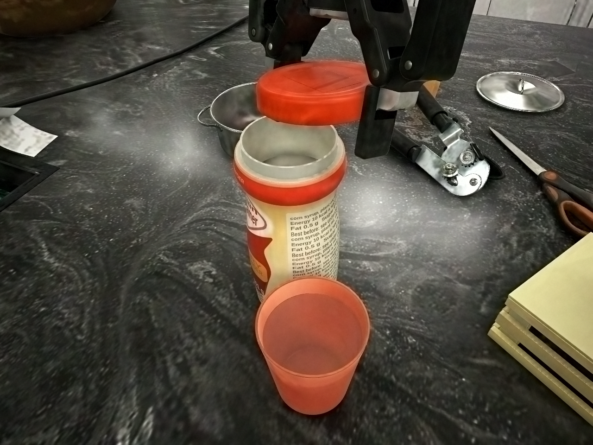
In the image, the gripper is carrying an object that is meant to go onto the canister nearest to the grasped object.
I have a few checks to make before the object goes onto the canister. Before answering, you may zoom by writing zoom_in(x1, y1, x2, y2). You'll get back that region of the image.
zoom_in(180, 30, 440, 290)
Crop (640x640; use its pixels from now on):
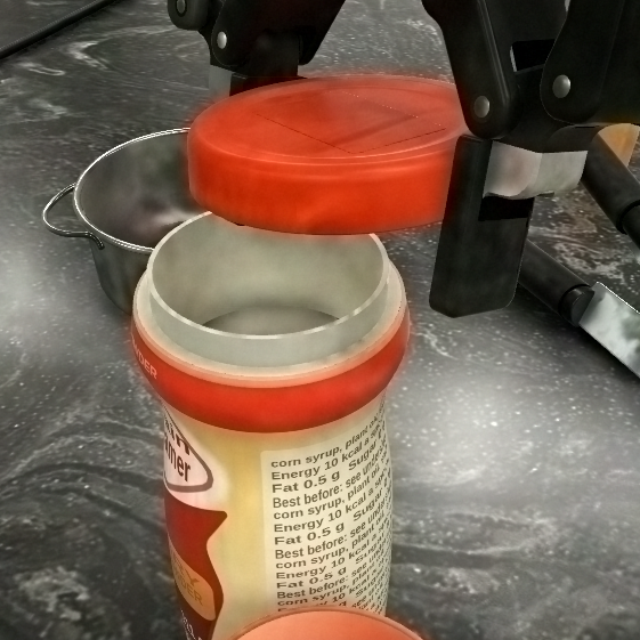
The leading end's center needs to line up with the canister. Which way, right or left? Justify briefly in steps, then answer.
Leading end at (346, 175), canister at (267, 263)
Gap along the axis ≈ 30.6 mm
Pushed straight on, it lands at (344, 283)
Its miss has a component of 76.3 px right
Scale that way ≈ 3.84 px/mm
Offset = 76.3 / 3.84 = 19.9 mm
=> left
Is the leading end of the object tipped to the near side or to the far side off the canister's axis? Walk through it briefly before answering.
If it were straight, the object would be seen about 61° from end-on
It's seen about 71° from end-on
Its upper end leans 71 - 61 = 10° to the far side, so its leading end points to the near side
=> near side
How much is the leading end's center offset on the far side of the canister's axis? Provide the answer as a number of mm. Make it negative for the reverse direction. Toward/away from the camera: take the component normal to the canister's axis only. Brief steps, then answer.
Leading end at (346, 175), canister at (267, 263)
Gap along the axis ≈ 30.6 mm
Pushed straight on, it lands at (344, 283)
Its miss has a component of 20.7 px to the near side
Scale that way ≈ 2.19 px/mm
Offset = 20.7 / 2.19 = 9.5 mm
=> -9.5
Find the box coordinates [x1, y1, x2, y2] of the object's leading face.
[189, 126, 506, 236]
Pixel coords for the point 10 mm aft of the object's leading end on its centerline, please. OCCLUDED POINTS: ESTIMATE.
(345, 132)
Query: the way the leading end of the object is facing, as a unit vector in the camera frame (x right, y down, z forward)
[0.05, 0.82, 0.57]
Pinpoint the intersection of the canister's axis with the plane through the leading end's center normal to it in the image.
(263, 156)
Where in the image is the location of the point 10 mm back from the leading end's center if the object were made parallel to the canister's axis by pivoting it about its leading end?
(347, 135)
